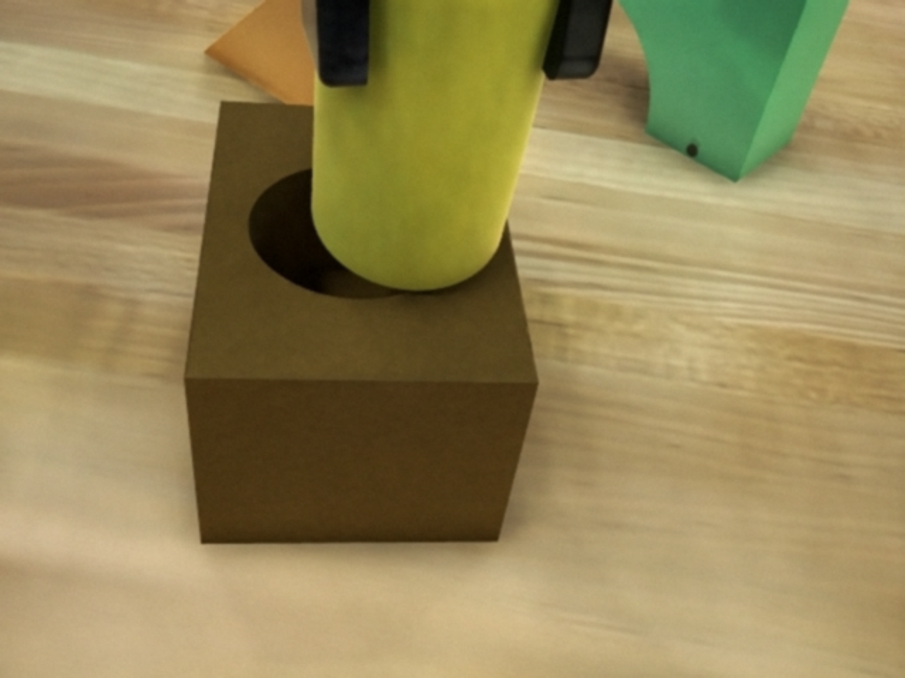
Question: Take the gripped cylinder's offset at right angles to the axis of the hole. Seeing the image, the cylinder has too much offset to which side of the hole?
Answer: The right
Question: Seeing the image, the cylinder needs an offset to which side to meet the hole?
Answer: The left
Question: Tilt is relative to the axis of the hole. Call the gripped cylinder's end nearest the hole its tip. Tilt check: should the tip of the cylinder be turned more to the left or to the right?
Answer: right
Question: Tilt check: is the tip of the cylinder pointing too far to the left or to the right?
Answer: left
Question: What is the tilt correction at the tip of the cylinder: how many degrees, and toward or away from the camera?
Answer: 11° toward the camera
